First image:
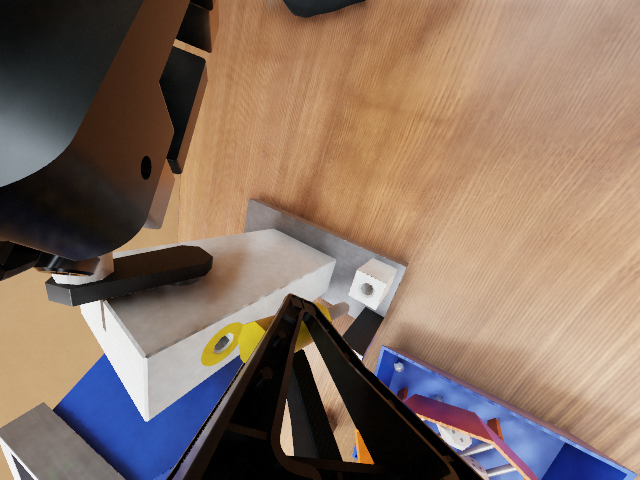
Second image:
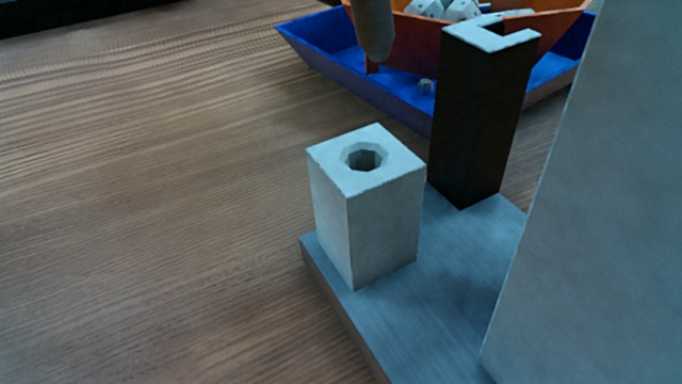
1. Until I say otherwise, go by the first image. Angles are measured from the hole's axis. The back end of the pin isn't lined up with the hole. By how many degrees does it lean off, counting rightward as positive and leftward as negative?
-2°
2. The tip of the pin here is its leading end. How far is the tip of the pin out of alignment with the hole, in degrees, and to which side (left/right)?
2 degrees, right
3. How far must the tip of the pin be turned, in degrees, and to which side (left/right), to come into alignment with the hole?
2 degrees, left
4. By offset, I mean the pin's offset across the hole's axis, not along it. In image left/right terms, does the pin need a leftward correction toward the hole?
No
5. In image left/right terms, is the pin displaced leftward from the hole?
Yes
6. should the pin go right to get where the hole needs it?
yes
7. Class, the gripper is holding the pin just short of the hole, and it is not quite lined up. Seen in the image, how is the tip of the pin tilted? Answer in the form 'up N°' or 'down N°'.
down 14°
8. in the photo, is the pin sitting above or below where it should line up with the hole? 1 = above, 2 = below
2
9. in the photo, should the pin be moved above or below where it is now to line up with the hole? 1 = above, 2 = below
1
